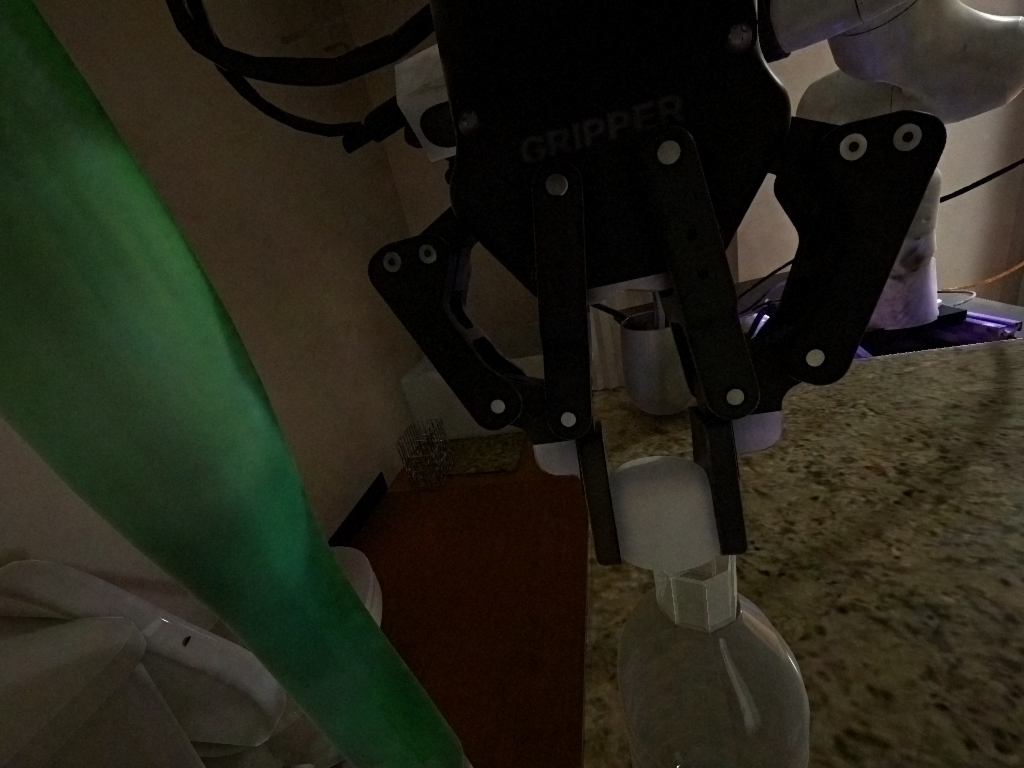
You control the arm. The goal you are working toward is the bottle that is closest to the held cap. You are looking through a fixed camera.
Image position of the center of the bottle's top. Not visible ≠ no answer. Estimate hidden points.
(692, 553)

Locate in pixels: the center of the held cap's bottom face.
(666, 544)

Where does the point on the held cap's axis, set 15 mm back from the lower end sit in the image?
(658, 494)

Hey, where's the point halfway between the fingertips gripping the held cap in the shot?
(665, 542)

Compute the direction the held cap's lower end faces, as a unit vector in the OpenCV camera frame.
[0.18, 0.98, 0.11]

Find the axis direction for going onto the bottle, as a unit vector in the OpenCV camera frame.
[0.22, 0.90, 0.36]

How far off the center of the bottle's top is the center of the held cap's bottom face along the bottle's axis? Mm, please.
5.6 mm

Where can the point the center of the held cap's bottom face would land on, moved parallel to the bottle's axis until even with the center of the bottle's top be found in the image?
(668, 558)

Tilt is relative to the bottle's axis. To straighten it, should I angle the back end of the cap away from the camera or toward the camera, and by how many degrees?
Toward the camera, 15 degrees

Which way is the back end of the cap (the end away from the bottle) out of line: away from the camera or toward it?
Away from the camera

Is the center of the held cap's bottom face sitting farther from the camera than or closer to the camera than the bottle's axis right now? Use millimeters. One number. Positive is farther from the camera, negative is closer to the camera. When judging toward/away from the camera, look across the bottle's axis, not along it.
-2.5

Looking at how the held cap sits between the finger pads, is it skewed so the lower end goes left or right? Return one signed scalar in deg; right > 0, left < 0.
0

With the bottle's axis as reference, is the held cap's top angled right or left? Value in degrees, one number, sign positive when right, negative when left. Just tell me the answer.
-2
